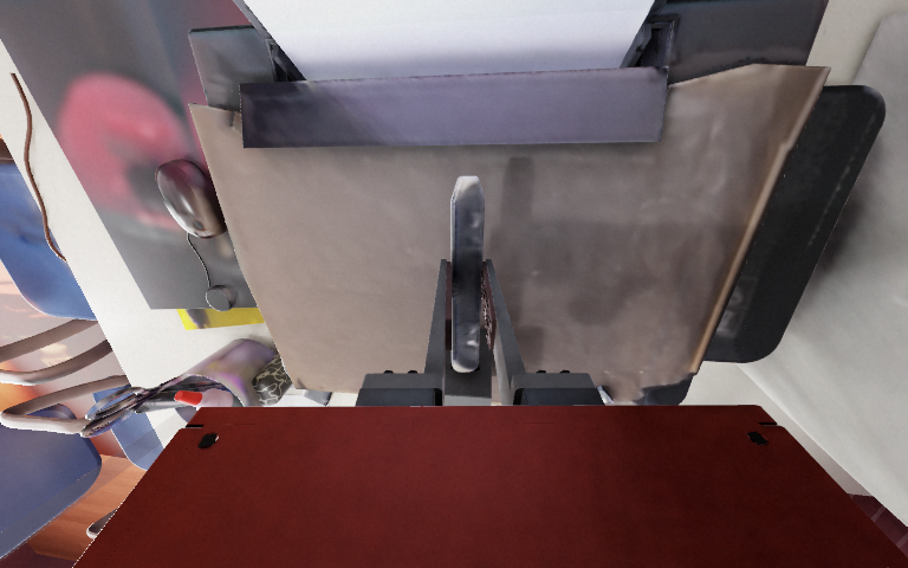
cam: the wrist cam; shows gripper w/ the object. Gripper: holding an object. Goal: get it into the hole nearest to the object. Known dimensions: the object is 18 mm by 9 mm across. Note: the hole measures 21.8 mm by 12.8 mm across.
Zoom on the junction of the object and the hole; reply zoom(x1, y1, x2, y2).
zoom(380, 270, 530, 420)
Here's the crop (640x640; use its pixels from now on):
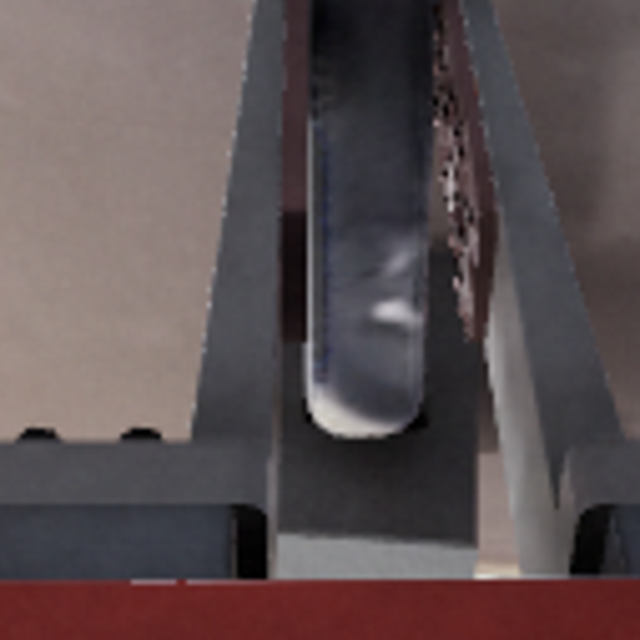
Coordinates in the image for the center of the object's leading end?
[363, 423]
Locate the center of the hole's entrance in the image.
[365, 402]
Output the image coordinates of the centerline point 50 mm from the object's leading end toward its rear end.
[368, 143]
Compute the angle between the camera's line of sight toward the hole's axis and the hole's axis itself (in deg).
51.8 degrees
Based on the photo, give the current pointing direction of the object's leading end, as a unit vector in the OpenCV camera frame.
[0.00, 0.91, 0.41]
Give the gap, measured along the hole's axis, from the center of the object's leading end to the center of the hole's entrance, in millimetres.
2.6 mm
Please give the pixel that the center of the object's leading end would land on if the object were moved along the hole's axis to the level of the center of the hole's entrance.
[363, 436]
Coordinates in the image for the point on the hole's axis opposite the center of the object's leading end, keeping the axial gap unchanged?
[365, 389]
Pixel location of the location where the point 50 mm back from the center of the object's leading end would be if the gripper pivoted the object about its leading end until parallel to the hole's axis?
[362, 142]
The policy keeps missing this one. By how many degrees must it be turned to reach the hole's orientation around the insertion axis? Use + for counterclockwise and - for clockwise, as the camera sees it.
-8.1°
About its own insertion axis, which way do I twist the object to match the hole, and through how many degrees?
Clockwise, through 8.1 degrees.
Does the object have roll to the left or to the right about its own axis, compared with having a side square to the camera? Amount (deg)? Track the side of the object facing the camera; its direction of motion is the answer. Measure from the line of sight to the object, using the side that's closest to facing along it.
Right, 4.1 degrees
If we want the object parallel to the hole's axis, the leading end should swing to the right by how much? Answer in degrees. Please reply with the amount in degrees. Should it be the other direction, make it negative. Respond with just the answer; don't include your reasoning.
0.9
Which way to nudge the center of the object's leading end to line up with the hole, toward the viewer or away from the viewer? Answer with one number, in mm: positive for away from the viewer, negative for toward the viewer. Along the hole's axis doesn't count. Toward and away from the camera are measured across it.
8.4
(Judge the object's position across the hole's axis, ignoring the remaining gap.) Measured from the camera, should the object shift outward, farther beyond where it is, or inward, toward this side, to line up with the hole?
Outward
